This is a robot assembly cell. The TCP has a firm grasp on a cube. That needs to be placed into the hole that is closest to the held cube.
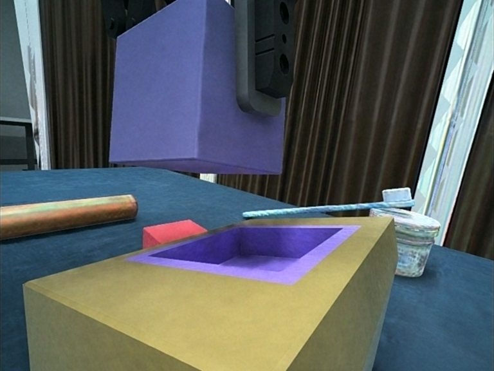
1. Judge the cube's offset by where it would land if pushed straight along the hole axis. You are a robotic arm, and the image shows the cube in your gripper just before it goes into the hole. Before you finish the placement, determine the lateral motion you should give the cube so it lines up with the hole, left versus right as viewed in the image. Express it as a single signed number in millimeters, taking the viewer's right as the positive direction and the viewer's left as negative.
+16.7 mm
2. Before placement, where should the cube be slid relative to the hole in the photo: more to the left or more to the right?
It should be slid more to the right.
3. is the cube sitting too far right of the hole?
no
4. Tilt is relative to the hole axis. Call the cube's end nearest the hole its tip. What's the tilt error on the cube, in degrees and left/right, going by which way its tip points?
9° left
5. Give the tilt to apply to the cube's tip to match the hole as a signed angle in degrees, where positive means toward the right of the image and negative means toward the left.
+9°
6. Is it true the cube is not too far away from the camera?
No
